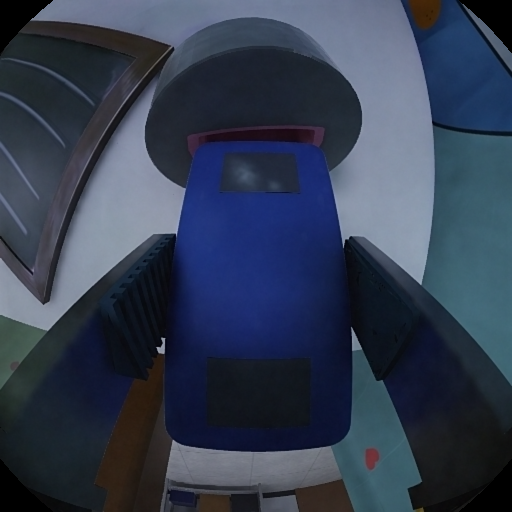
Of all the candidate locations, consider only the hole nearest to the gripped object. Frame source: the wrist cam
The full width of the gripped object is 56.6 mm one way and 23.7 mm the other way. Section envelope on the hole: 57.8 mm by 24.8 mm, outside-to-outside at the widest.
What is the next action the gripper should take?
Swing the gripped object's tail end 7° right and 8° away from the camera, pivoting on its leading end. Move the gripped object 4.2 mm away from the camera. Then slide it straight in.
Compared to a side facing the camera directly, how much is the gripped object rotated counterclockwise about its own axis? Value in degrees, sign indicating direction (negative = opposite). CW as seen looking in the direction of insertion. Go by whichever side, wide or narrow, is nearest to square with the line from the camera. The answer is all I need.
-1
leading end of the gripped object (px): (259, 156)
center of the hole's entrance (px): (257, 146)
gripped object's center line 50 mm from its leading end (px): (259, 258)
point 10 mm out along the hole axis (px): (259, 162)
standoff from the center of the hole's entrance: 9.9 mm
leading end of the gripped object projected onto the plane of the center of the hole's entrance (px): (256, 141)
